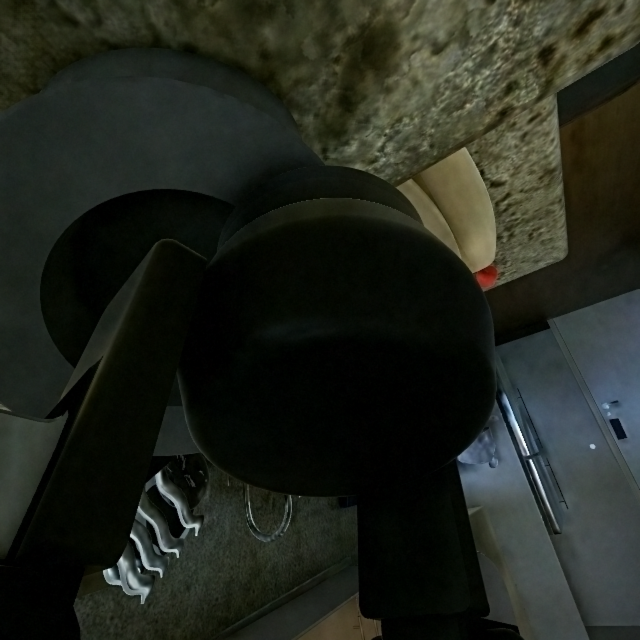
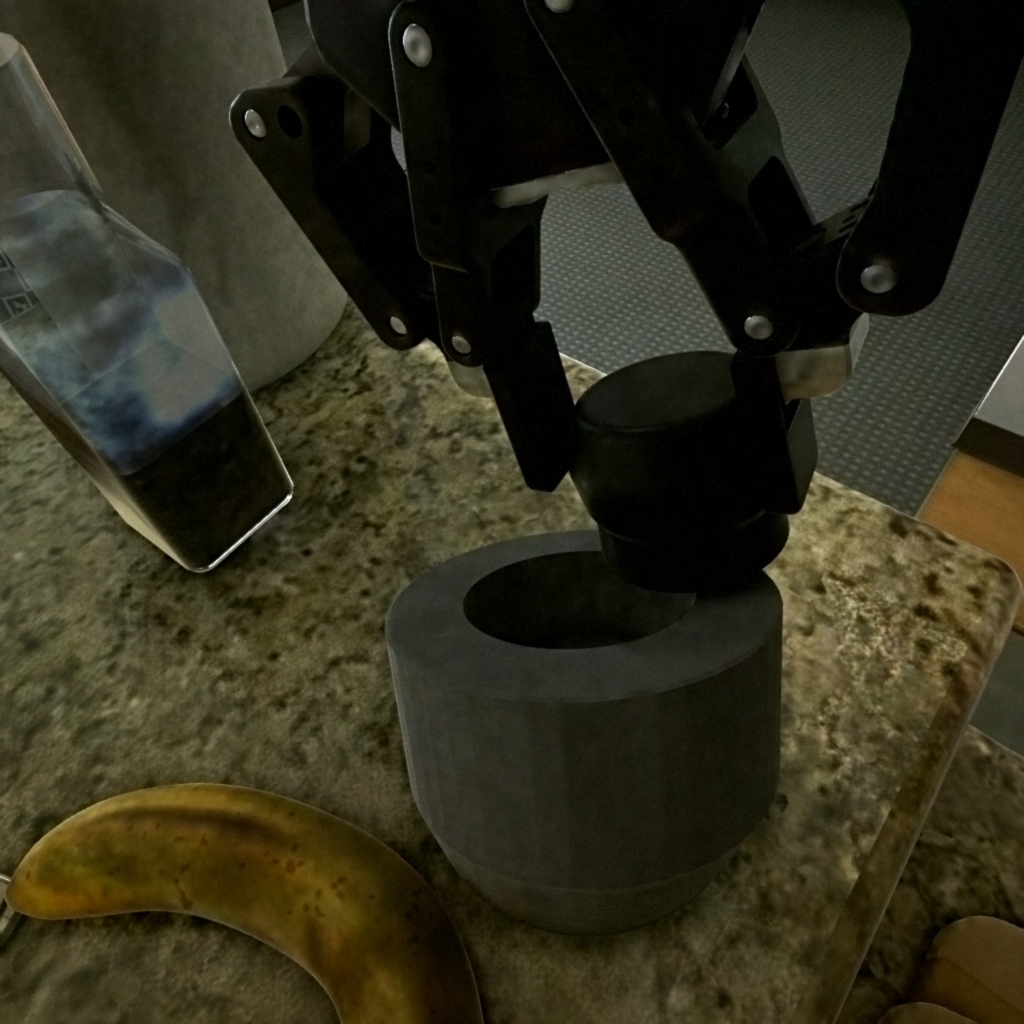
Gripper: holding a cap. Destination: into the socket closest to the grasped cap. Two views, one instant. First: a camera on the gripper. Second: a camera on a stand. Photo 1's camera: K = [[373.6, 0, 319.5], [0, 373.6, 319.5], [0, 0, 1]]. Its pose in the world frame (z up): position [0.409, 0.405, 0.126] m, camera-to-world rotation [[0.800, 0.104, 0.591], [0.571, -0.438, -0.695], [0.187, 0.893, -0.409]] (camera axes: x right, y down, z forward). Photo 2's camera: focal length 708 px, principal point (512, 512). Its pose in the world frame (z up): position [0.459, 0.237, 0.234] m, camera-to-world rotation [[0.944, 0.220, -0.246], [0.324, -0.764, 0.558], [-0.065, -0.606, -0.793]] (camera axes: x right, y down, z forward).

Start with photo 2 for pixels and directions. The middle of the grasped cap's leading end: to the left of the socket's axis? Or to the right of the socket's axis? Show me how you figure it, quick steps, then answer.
Leading end at (692, 534), socket at (577, 592)
Gap along the axis ≈ 7.6 mm
Pushed straight in, it lands at (692, 561)
Its miss has a component of 116.6 px to the right
Scale that way ≈ 3.96 px/mm
Offset = 116.6 / 3.96 = 29.4 mm
So: Right

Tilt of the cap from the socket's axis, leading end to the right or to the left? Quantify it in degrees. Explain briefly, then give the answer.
Leading end at (692, 534)
30 mm back along its center line: (672, 433)
If it were straight, that would be at (689, 421)
The difference has a component of 19.3 px to the left
At about 4.21 px/mm, that's 19.3 / 4.21 = 4.6 mm
Its back end leans asin(4.6 / 30) = 9° that way, so its leading end points to the right
So: 9° right

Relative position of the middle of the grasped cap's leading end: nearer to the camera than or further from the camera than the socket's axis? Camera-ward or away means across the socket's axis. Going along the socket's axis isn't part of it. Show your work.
Photo 2: leading end at (692, 534), socket at (577, 592)
Photo 1: leading end at (323, 271), socket at (182, 313)
Let g be the gap along the axis, d the offset away from photo 2's camera, and s the offset to the right in photo 2
s ≈ 29.4 mm
In photo 2 it looks 13.1 mm out along the axis: 0.91 g + 0.41 d - 0.04 s = 13.1
In photo 1 it looks -11.9 mm out along the axis: 0.46 g - 0.89 d + 0.01 s = -11.9
Solving: g = 7.7 mm, d = 17.7 mm
So: Further

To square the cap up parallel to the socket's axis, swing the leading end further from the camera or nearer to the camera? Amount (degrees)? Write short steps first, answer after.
If it were straight, the cap would be seen about 70° from end-on
It's seen about 55° from end-on
Its back end leans 70 - 55 = 15° nearer to the camera, so its leading end points further from the camera
So: 15° nearer
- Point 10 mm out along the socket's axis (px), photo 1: (181, 334)
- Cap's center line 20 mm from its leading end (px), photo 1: (330, 330)
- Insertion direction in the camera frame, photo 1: [-0.27, -0.48, 0.84]
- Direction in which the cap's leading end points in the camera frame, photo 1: [-0.06, -0.66, 0.75]
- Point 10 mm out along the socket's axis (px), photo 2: (574, 555)
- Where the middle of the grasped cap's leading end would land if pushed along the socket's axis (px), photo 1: (314, 259)

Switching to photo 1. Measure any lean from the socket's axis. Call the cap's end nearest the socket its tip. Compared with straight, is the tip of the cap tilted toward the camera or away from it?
The tip is tilted 10° toward the camera.

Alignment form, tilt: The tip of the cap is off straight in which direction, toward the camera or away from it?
The tip is off straight by 10° toward the camera.

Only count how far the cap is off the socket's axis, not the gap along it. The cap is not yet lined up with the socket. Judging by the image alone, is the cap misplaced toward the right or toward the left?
Toward the right
